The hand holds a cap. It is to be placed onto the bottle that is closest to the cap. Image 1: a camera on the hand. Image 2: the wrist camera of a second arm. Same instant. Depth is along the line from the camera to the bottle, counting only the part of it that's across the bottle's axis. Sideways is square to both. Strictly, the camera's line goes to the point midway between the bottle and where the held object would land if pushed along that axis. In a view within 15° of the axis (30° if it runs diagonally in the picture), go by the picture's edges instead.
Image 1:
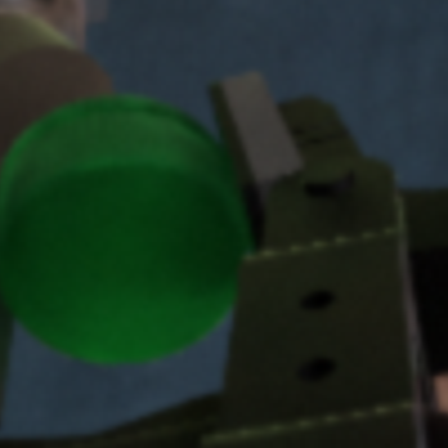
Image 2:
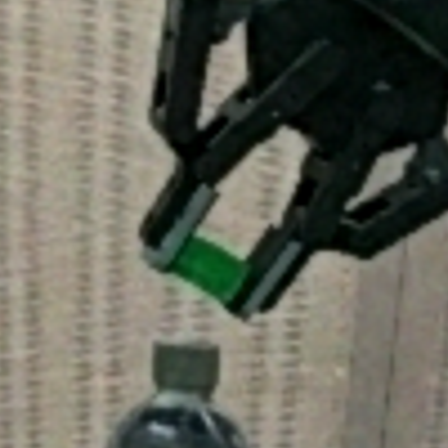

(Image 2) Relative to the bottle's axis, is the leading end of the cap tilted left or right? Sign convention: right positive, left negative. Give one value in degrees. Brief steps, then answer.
Leading end at [192, 284]
10 mm back along its center line: [205, 262]
If it were straight, that would be at [194, 259]
The difference has a component of 11.9 px right
At about 2.7 px/mm, that's 11.9 / 2.7 = 4.4 mm
Its rear end leans asin(4.4 / 10) = 26° that way, so its leading end points left
=> -26
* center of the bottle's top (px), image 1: [39, 128]
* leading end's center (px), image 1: [115, 197]
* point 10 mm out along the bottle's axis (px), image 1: [71, 156]
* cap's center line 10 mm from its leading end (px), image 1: [119, 238]
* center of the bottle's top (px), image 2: [187, 343]
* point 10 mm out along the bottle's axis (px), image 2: [189, 317]
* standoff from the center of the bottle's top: 23.0 mm
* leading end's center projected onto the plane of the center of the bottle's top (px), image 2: [188, 343]
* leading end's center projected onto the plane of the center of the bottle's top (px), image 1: [36, 129]
